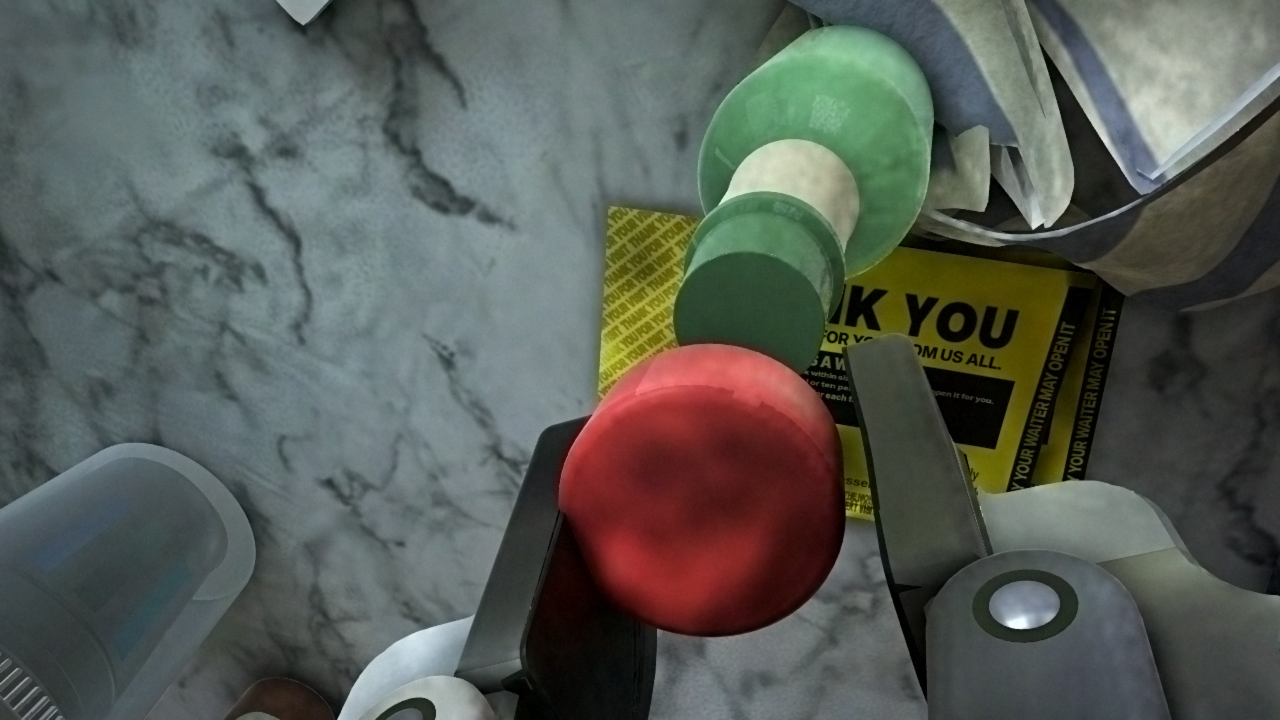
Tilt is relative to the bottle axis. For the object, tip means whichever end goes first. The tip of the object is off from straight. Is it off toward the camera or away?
away
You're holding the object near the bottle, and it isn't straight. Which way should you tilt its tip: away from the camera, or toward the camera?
toward
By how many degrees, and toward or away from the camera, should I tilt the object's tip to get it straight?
7.9 degrees, toward the camera.
